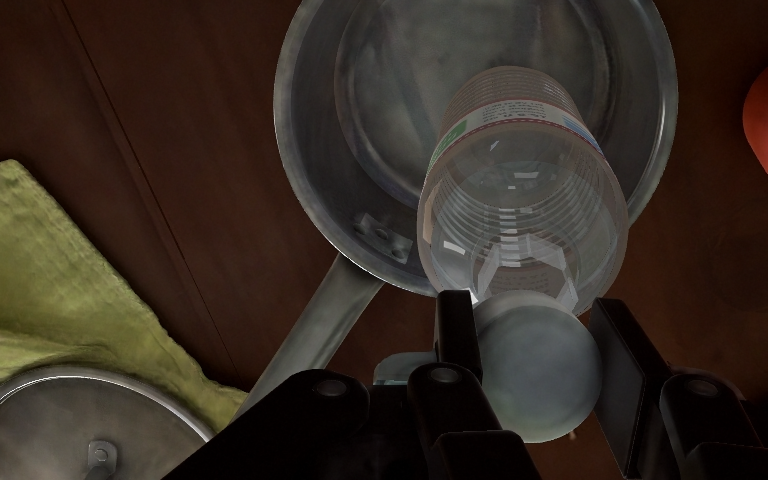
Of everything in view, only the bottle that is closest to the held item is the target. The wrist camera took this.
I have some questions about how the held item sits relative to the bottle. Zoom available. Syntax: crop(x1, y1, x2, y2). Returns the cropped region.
crop(360, 190, 650, 480)
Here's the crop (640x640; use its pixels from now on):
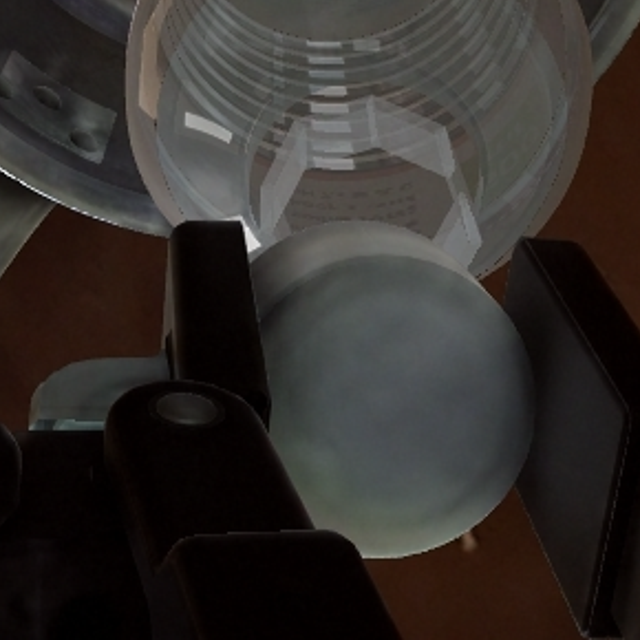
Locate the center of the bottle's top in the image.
(369,236)
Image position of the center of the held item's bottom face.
(352,363)
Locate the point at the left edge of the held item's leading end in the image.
(206,378)
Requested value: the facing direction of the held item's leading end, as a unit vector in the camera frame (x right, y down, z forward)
[0.01, -0.12, 0.99]
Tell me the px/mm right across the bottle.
9.0
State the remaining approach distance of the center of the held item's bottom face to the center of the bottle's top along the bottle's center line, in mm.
21.2 mm
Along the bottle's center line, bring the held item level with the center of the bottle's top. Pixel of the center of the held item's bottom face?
(345,271)
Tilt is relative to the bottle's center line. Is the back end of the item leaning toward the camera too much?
Yes
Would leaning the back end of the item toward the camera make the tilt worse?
Yes
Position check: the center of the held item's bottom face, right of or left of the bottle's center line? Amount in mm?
3.1 mm left
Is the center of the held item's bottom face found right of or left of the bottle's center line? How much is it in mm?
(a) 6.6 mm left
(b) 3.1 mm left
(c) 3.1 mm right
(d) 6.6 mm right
b
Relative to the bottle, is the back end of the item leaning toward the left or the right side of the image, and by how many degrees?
Toward the right side, 8 degrees
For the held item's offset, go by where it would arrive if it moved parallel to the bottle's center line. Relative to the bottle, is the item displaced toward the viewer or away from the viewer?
Away from the viewer
